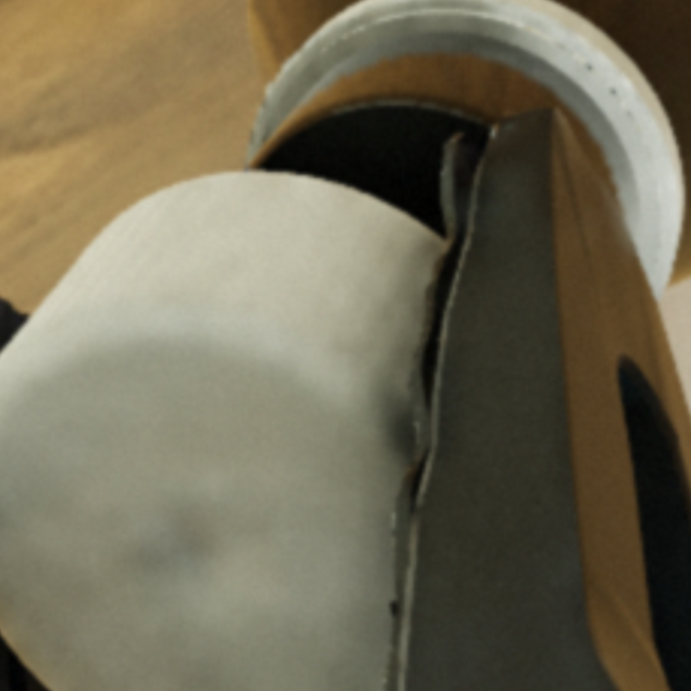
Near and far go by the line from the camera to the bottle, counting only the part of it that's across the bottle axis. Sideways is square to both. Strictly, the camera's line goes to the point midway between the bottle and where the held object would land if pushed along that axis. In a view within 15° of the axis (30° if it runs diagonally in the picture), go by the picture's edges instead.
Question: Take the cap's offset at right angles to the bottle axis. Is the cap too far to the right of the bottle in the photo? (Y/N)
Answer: N
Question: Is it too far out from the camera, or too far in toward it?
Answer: Too far out from the camera, 6 mm.
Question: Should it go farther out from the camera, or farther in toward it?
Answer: Farther in toward the camera, 6 mm.
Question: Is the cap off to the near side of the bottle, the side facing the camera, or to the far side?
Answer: far
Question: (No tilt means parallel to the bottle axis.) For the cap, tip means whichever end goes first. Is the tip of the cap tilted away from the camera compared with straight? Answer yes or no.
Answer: no
